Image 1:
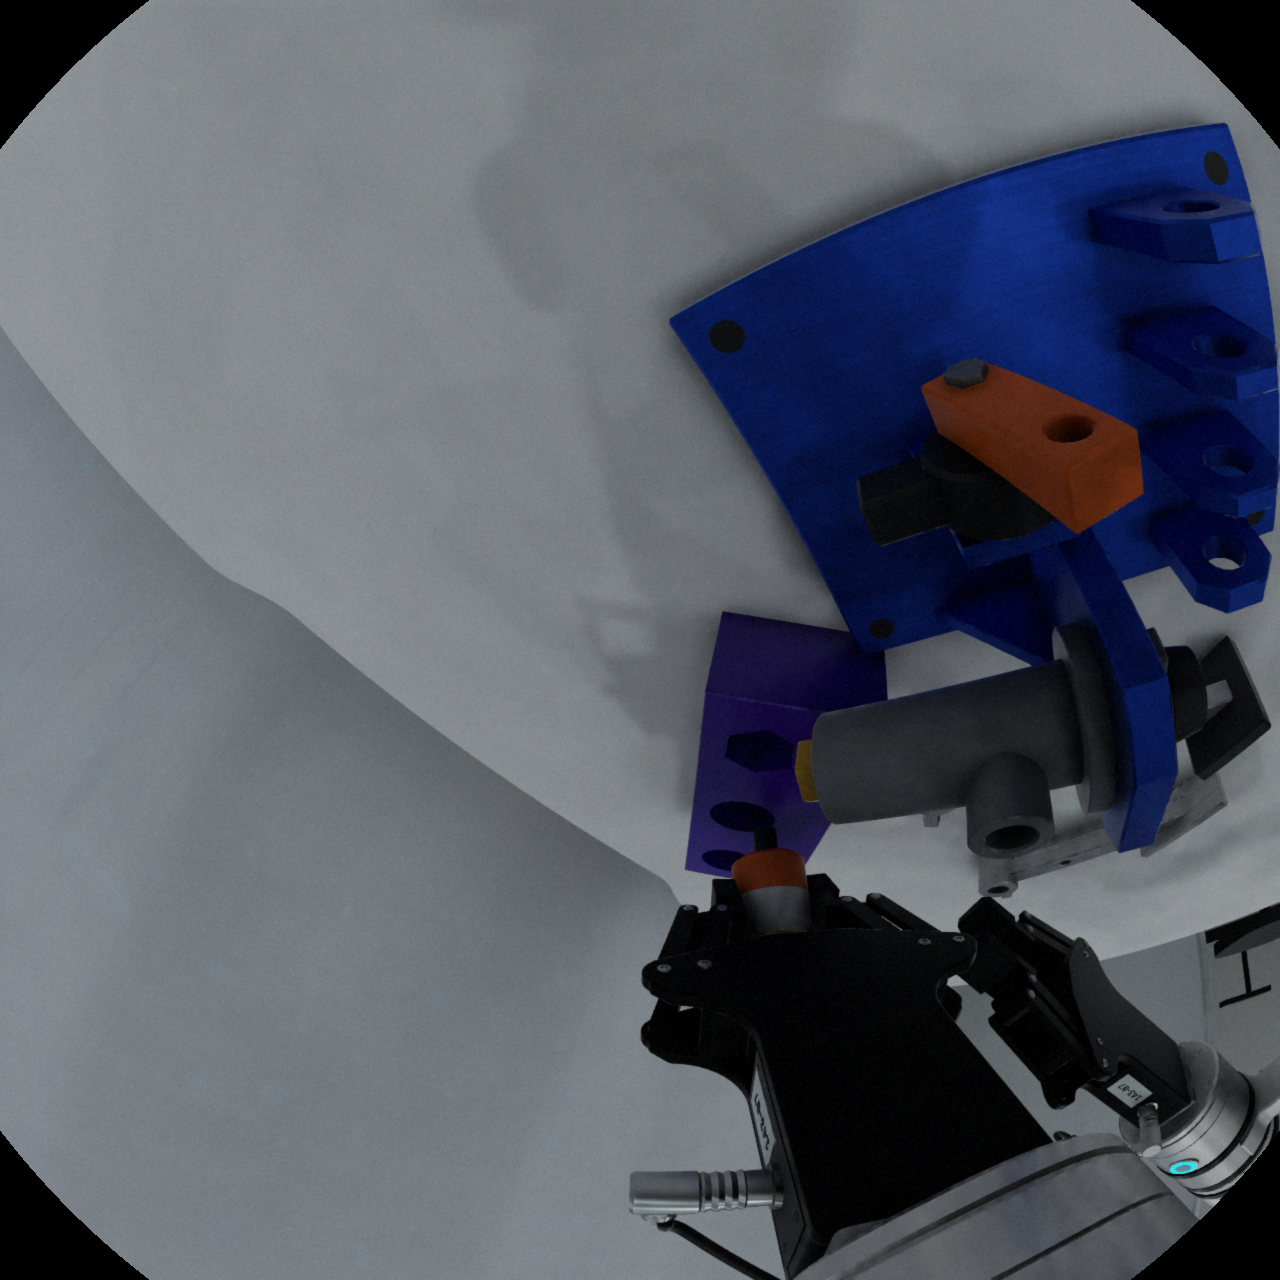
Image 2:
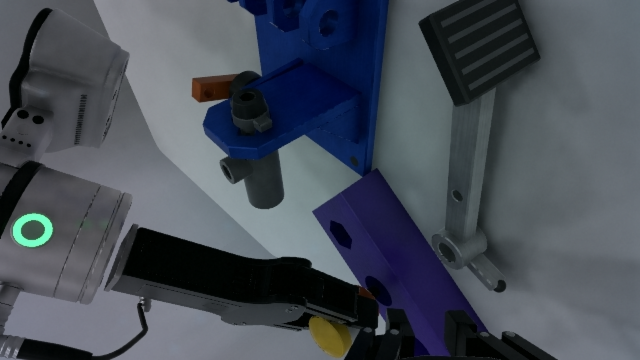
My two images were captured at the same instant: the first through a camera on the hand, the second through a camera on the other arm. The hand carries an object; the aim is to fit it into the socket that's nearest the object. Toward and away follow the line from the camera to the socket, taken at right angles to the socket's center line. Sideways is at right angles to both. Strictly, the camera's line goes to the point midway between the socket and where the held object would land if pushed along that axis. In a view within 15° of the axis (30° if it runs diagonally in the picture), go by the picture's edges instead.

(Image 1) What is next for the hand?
Tilt the object's tail end 13.1° left, pivoting on its leading end. Move the object 9.3 mm left and 3.4 mm to the far side. Then push it straight in.
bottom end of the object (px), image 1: (764, 830)
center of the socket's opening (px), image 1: (742, 817)
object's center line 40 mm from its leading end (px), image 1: (774, 930)
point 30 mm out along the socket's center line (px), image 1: (729, 887)
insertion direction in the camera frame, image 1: [0.25, -0.70, 0.67]
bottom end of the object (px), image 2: (375, 290)
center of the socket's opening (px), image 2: (378, 291)
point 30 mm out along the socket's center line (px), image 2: (347, 317)
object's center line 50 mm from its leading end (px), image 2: (327, 335)
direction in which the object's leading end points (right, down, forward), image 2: [0.67, -0.38, 0.64]
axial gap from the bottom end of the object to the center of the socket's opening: 5.9 mm
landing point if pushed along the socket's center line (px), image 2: (381, 285)
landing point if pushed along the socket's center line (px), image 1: (766, 816)
